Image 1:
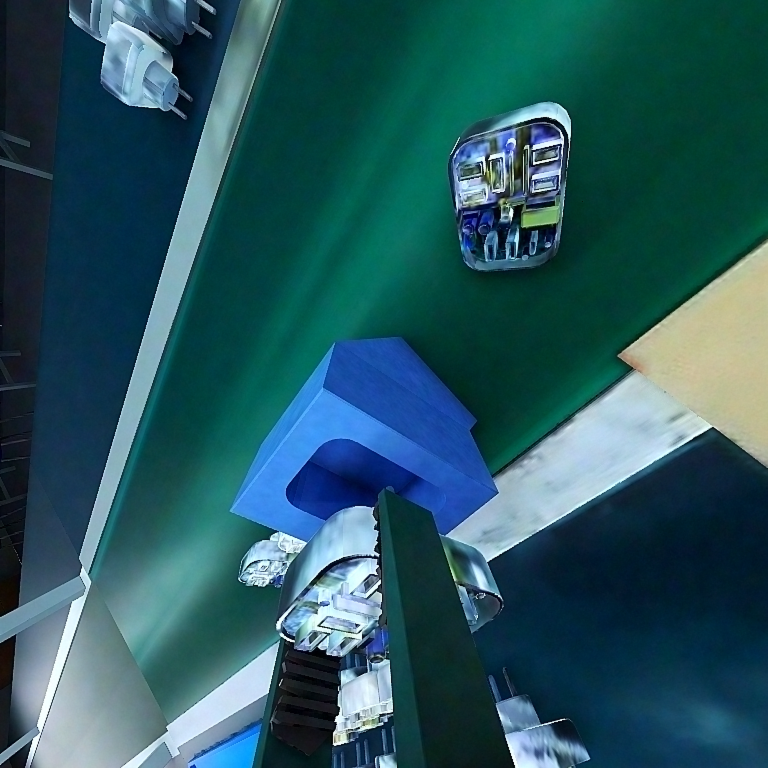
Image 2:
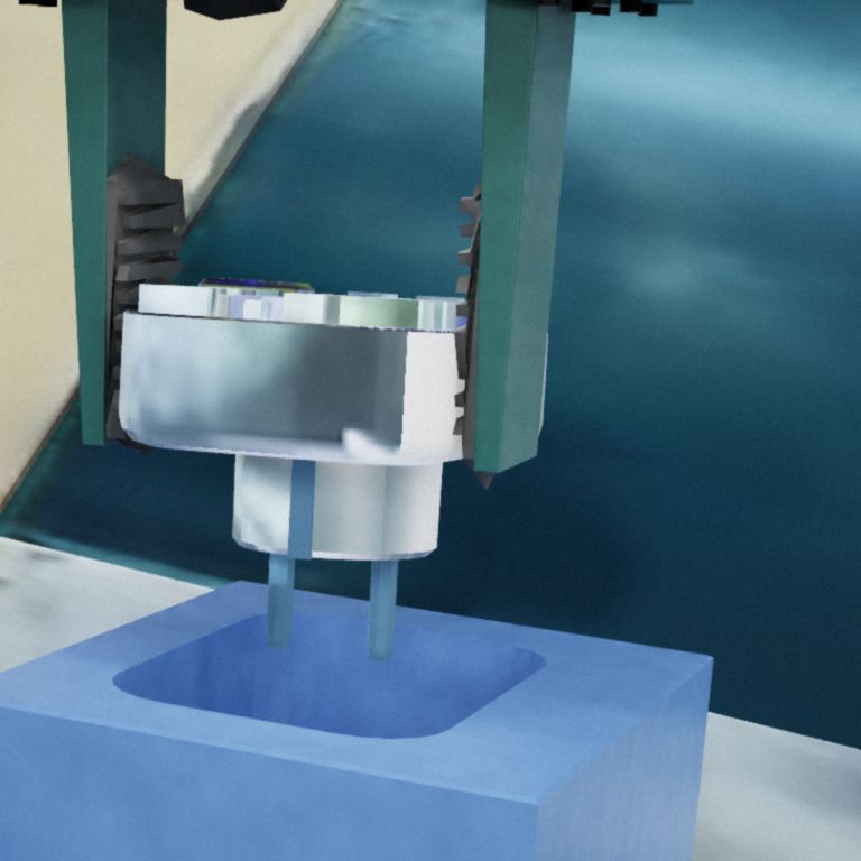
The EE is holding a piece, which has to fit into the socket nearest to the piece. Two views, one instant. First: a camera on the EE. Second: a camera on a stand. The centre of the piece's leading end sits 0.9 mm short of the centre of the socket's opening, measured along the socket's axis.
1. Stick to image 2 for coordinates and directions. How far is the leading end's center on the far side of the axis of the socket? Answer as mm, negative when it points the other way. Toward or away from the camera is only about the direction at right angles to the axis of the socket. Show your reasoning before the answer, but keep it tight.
Image 2: leading end at [328, 655], socket at [340, 669]
Image 1: leading end at [379, 498], socket at [367, 498]
Let g be the gap along the axis, d the offset away from image 2's camera, and s the offset to the right in image 2
s ≈ -2.3 mm
In image 2 it looks 2.2 mm out along the axis: 0.97 g + 0.23 d = 2.2
In image 1 it looks 6.6 mm across the axis (right is positive): 0.96 d - 0.26 s = 6.6
Solving: g = 0.8 mm, d = 6.3 mm
Answer: +6.3
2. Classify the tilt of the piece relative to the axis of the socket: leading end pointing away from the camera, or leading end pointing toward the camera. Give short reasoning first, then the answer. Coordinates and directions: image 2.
Leading end at [328, 655]
50 mm back along its center line: [343, 372]
If it were straight, that would be at [352, 374]
The difference has a component of 2.4 px away from the camera
At about 0.64 px/mm, that's 2.4 / 0.64 = 3.8 mm
Its back end leans asin(3.8 / 50) = 4° that way, so its leading end points toward the camera
Answer: Toward
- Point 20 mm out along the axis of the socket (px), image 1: [367, 529]
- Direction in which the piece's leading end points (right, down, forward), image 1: [-0.12, -0.46, 0.88]
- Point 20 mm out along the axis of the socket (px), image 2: [350, 556]
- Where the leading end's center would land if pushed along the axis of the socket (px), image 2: [327, 660]
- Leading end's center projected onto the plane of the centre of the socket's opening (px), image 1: [379, 497]
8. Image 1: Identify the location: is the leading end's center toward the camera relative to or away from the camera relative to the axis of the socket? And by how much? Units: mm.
Toward, 0.4 mm
